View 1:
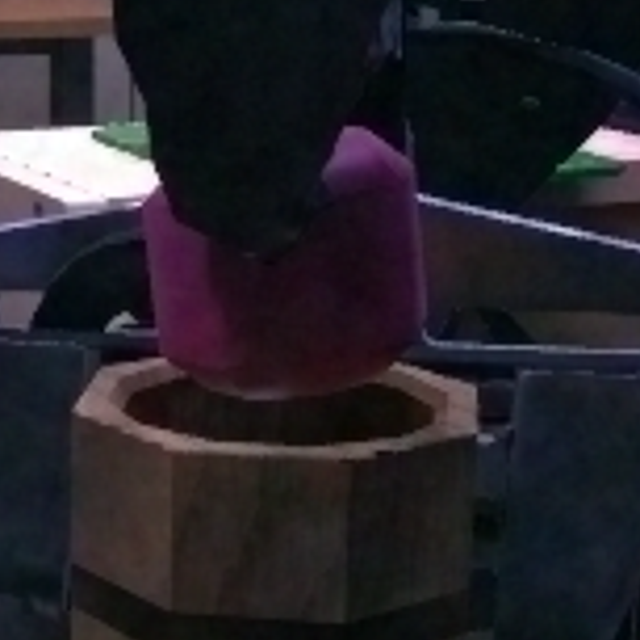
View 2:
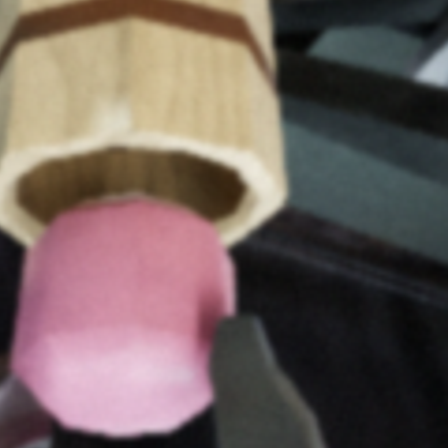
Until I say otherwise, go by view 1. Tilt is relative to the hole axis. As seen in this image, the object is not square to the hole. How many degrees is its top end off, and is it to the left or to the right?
7.1 degrees, to the left
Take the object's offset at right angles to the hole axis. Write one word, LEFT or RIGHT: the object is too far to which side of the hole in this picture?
RIGHT
